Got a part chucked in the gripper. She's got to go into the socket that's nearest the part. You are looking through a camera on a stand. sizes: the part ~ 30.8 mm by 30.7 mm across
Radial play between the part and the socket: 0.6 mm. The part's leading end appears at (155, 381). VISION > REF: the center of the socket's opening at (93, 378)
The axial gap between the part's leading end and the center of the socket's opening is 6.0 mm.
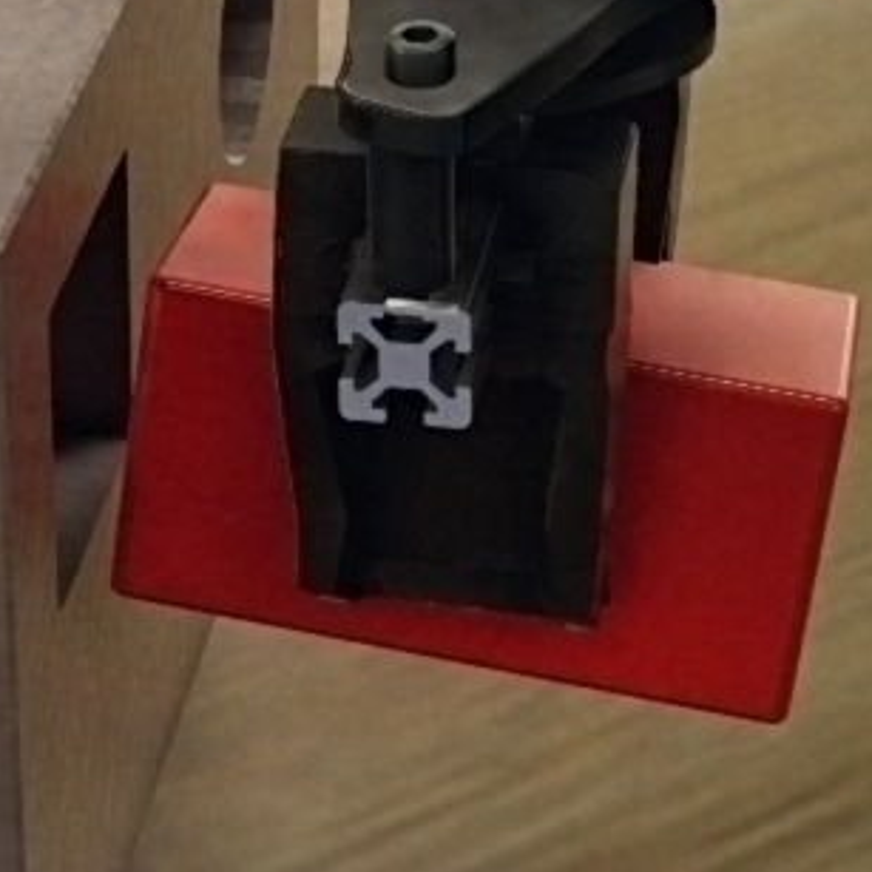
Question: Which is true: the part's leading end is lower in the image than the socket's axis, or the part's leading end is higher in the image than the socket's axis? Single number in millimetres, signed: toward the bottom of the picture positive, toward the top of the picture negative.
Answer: -0.3
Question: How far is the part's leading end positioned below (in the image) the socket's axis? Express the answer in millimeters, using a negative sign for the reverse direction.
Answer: -0.3
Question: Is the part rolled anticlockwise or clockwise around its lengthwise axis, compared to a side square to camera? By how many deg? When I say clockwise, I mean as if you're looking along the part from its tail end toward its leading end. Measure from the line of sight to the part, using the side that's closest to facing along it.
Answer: 21° anticlockwise
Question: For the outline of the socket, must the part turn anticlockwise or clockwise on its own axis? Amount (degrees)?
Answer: 12° anticlockwise
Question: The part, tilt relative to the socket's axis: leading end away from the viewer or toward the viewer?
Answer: toward
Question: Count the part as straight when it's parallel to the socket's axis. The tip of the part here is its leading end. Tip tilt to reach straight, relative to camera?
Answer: 2° away from the camera.
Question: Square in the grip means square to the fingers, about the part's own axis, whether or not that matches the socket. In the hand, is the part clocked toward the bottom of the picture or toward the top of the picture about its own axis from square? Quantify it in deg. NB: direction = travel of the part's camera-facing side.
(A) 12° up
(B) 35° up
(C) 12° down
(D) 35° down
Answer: A
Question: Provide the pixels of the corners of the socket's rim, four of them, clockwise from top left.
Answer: (126, 144), (133, 435), (58, 618), (48, 315)
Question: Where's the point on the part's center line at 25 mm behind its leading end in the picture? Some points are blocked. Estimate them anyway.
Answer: (424, 431)
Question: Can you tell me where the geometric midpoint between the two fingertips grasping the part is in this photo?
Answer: (496, 488)
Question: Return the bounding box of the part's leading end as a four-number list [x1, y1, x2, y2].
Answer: [101, 176, 207, 596]
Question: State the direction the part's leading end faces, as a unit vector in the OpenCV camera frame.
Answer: [-0.97, -0.18, 0.18]
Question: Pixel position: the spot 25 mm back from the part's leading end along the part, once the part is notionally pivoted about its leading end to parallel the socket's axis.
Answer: (426, 408)
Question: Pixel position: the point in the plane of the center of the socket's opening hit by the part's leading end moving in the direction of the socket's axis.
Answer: (92, 375)
